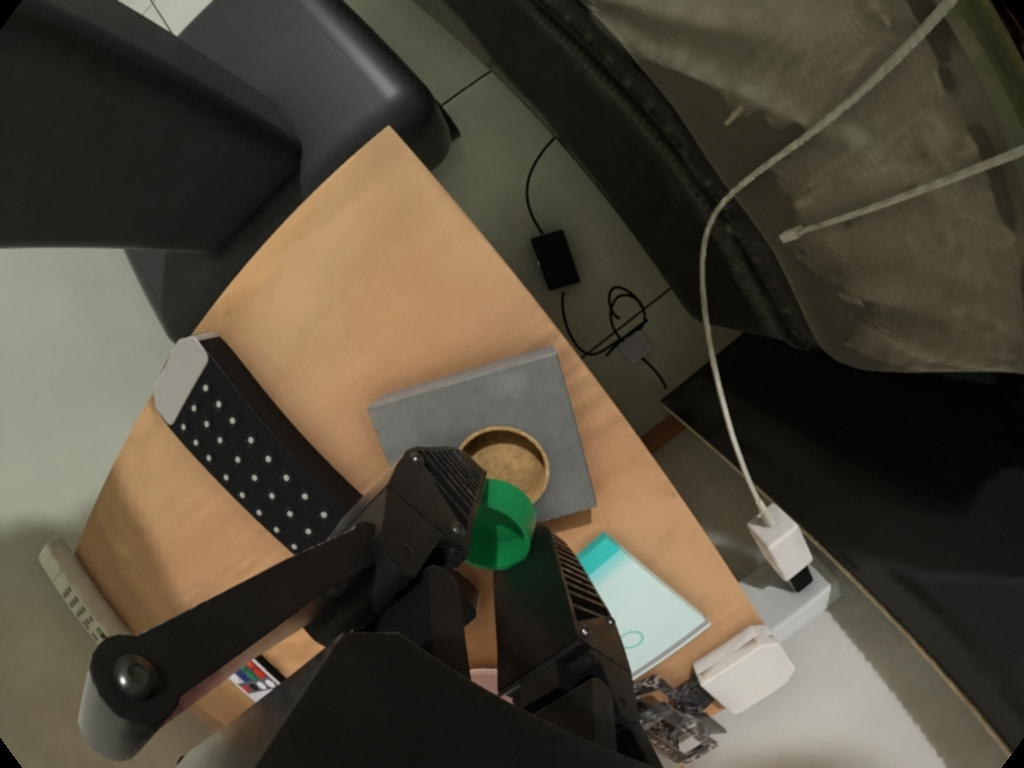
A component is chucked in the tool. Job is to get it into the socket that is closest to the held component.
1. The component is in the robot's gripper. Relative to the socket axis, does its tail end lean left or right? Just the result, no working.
left

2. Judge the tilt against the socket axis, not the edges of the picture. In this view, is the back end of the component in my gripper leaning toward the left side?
Yes

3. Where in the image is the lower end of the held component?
(494, 511)

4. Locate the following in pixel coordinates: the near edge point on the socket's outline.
(506, 430)

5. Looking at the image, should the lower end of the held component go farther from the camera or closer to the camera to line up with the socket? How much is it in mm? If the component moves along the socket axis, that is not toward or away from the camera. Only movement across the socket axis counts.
closer, 12.2 mm

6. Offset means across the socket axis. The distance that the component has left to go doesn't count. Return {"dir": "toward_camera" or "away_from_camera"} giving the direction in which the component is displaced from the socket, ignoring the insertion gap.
{"dir": "away_from_camera"}

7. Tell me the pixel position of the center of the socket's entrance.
(500, 472)

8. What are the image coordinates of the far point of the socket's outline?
(495, 510)

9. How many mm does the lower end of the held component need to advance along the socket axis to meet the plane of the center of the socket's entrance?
7.5 mm

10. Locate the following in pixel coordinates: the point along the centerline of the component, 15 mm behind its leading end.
(484, 538)

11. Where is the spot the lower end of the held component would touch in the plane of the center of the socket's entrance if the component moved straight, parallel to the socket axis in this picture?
(495, 501)

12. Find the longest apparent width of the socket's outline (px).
89 px

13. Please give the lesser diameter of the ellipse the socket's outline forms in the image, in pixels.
81 px

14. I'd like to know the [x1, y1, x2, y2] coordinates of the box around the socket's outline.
[456, 429, 545, 510]

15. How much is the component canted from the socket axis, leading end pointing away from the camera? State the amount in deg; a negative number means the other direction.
-11
